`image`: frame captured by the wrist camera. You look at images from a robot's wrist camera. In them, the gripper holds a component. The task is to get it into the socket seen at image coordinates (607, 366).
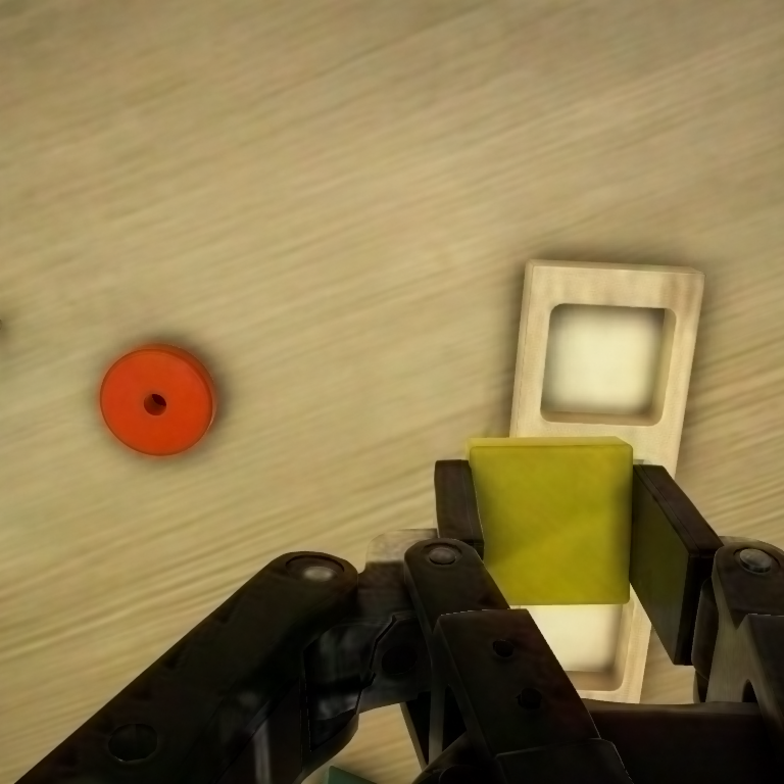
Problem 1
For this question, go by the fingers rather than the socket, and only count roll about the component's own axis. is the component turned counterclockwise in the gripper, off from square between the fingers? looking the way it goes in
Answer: yes
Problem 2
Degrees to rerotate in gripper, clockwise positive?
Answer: +1.6°
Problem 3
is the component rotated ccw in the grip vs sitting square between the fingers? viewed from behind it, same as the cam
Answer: yes
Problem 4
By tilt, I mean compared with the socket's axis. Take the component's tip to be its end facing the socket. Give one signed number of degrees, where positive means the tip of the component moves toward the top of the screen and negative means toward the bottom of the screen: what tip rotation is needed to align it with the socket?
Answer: 10.1
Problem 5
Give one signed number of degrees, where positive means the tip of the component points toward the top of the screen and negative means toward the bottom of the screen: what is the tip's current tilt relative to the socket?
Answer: -10.1
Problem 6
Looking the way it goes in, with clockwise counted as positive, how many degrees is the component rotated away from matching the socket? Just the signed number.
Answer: -3.5
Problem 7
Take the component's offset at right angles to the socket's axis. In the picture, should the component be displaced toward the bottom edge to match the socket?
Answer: No
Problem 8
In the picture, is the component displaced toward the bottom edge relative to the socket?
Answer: Yes
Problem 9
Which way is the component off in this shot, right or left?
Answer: It's off to the left.
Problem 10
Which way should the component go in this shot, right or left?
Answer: It should go right.
